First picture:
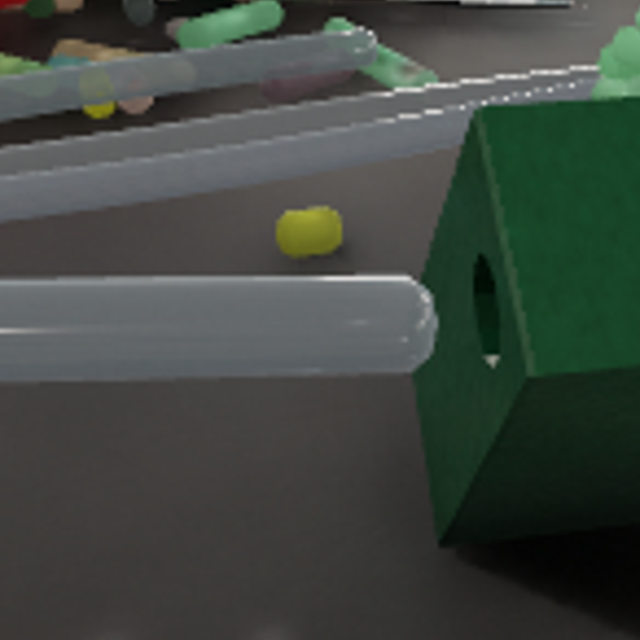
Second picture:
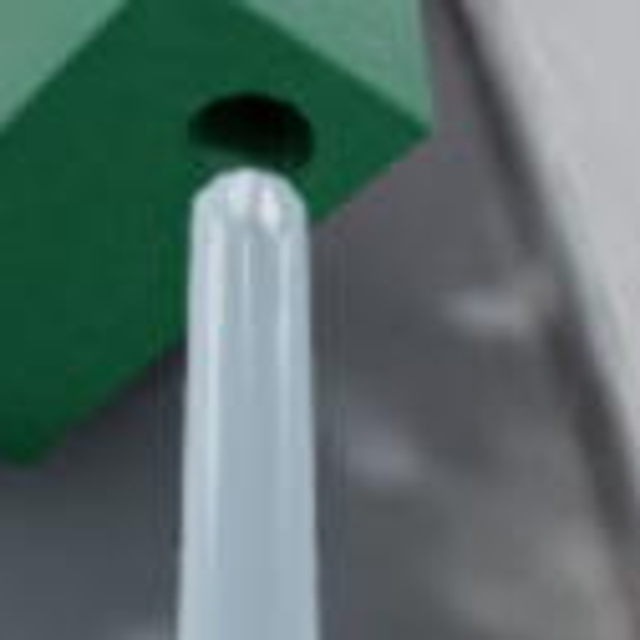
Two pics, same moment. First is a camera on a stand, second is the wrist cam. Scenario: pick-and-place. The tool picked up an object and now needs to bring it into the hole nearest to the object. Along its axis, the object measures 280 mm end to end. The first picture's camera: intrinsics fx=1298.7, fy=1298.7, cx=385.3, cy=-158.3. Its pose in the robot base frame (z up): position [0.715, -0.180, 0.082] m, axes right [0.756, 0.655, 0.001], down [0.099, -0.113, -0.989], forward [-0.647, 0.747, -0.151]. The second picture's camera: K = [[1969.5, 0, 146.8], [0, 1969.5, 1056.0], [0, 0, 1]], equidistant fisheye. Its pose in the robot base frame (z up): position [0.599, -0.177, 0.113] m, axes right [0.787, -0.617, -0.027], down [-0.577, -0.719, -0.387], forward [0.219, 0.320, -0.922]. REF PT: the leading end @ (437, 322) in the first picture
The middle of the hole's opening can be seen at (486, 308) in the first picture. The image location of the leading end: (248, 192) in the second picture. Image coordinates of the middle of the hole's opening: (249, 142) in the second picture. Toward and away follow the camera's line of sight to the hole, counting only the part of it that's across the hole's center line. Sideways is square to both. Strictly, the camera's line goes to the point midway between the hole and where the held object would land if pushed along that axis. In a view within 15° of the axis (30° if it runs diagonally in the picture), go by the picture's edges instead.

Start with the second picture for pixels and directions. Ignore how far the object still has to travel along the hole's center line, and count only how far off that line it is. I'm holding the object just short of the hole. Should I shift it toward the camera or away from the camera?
I should shift it toward the camera.
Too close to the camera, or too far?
Too far.
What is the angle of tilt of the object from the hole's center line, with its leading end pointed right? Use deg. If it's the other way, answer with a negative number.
1
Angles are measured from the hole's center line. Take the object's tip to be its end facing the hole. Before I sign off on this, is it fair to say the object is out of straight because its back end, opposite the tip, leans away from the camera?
No
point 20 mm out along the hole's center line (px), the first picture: (221, 333)
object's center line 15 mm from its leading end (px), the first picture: (238, 326)
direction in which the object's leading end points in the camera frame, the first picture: [0.98, 0.04, 0.17]
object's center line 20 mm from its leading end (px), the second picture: (249, 420)
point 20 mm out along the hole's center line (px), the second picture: (256, 376)
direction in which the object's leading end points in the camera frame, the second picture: [0.03, -0.89, 0.45]
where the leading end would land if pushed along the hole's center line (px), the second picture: (247, 152)
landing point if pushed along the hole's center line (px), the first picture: (485, 318)
